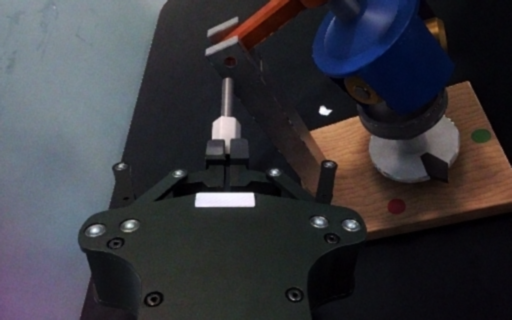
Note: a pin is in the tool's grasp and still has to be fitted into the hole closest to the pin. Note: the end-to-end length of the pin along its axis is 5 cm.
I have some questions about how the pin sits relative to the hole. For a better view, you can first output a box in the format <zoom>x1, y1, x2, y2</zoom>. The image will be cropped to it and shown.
<zoom>180, 50, 280, 150</zoom>
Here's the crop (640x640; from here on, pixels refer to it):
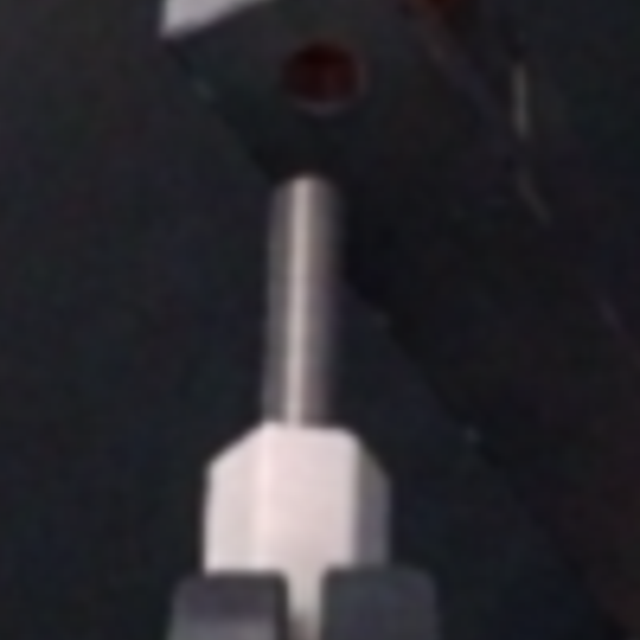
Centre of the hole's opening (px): (322,77)
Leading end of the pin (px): (309,193)
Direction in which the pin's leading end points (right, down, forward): [-0.01, -0.88, 0.48]
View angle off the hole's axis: 41°
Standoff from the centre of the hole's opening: 8.6 mm
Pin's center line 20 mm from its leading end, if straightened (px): (301,367)
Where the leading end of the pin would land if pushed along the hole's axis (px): (312,124)
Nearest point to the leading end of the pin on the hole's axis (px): (319,146)

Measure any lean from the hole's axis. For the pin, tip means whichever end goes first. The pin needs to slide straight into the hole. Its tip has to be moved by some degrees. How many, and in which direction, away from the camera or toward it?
7 degrees, away from the camera.

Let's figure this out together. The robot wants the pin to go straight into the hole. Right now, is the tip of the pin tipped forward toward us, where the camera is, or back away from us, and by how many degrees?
Forward toward us, 7 degrees.

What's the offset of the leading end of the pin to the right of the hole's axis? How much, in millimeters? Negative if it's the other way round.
-0.7

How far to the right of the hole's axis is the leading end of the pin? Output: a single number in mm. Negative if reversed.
-0.7

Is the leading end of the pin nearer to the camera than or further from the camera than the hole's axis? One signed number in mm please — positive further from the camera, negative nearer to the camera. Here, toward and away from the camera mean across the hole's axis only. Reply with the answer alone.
5.3

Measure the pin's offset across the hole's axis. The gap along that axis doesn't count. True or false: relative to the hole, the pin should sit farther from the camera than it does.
False
